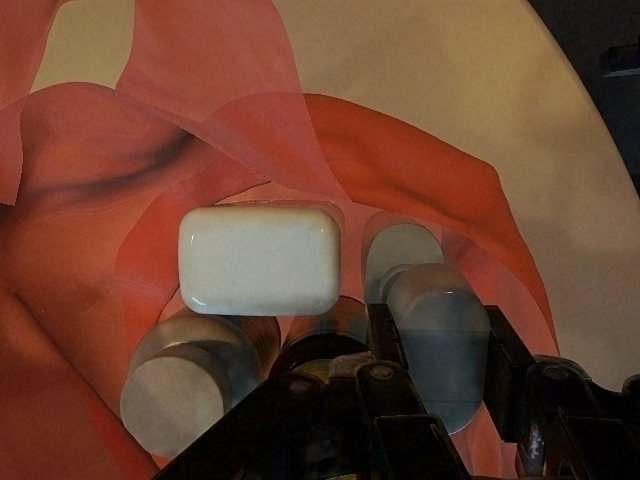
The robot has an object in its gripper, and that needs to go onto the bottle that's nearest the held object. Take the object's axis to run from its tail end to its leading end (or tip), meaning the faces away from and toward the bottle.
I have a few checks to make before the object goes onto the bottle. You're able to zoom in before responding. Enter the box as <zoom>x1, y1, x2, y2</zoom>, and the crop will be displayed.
<zoom>310, 200, 550, 440</zoom>
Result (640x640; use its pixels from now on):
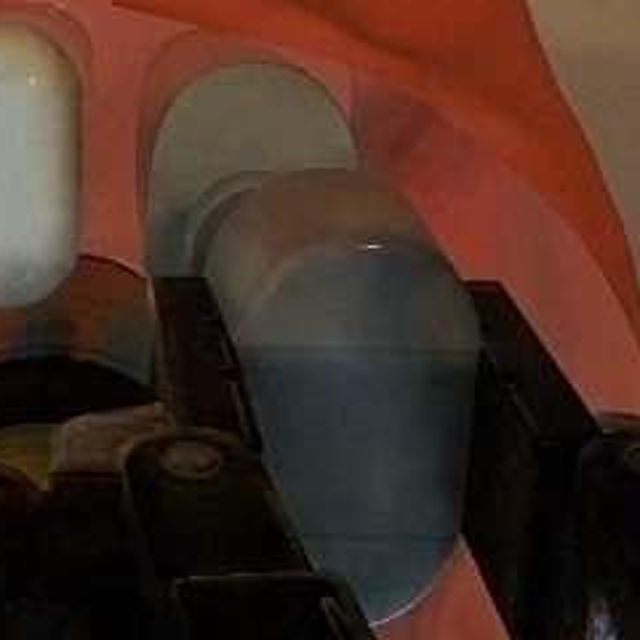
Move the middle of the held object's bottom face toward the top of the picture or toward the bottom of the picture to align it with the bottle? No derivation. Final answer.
Up
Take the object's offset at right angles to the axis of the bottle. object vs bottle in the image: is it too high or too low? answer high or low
low
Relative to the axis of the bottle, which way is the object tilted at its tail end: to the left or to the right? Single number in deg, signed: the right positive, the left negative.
3
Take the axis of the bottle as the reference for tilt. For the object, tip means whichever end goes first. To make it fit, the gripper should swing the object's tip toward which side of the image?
Right
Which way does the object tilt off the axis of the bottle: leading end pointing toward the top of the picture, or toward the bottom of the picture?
Up
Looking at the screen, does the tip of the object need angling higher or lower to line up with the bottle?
Lower
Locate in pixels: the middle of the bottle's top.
[266, 261]
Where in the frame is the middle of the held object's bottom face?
[313, 353]
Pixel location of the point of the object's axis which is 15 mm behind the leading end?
[339, 418]
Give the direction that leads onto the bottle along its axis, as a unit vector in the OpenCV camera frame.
[0.07, -0.10, 0.99]
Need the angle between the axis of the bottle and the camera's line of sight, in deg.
13
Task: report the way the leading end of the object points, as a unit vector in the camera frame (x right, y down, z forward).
[0.01, -0.29, 0.96]
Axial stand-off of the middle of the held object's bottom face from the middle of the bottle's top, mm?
Can't tell exactly when looking along the axis: about 0 to 10 mm. A look from the side would help.
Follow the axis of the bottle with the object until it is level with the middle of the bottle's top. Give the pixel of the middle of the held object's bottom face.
[306, 339]
